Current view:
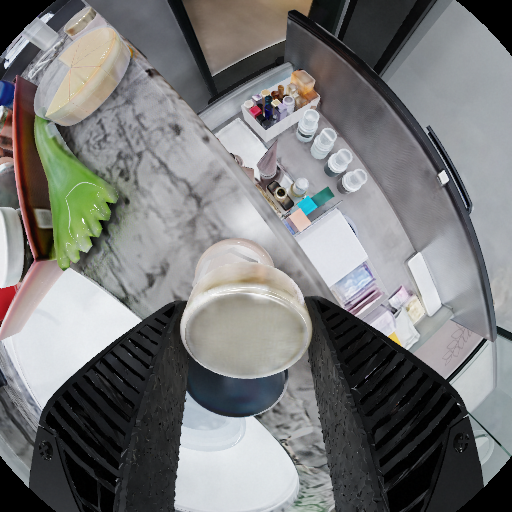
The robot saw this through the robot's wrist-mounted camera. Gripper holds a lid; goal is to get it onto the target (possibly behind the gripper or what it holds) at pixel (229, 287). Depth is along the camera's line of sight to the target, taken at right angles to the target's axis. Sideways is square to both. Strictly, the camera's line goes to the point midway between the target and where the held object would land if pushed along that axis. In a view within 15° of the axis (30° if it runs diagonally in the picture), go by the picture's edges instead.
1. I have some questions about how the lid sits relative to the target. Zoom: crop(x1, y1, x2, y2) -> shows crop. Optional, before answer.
crop(170, 220, 360, 410)
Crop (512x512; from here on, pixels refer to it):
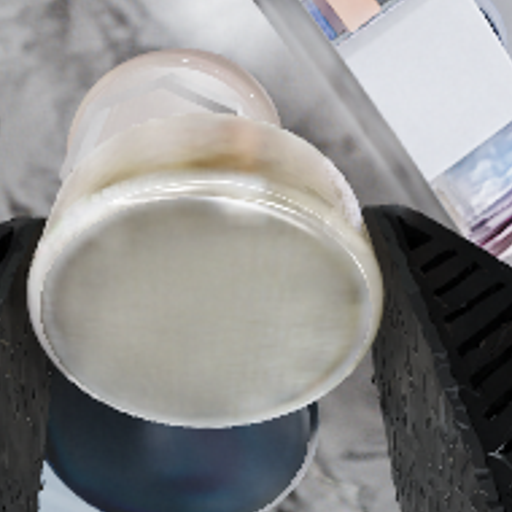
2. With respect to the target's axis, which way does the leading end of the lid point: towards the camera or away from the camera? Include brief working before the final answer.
Leading end at [206, 246]
10 mm back along its center line: [205, 310]
If it were straight, that would be at [196, 281]
The difference has a component of 24.5 px away from the camera
At about 9.33 px/mm, that's 24.5 / 9.33 = 2.6 mm
Its back end leans asin(2.6 / 10) = 15° that way, so its leading end points towards the camera
Answer: towards
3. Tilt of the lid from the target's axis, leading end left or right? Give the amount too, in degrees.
12 degrees left
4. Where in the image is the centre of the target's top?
[159, 181]
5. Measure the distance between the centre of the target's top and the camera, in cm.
8.4 cm
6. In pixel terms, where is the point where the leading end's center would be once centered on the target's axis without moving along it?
[133, 216]
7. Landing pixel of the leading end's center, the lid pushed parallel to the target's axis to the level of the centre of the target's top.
[217, 206]
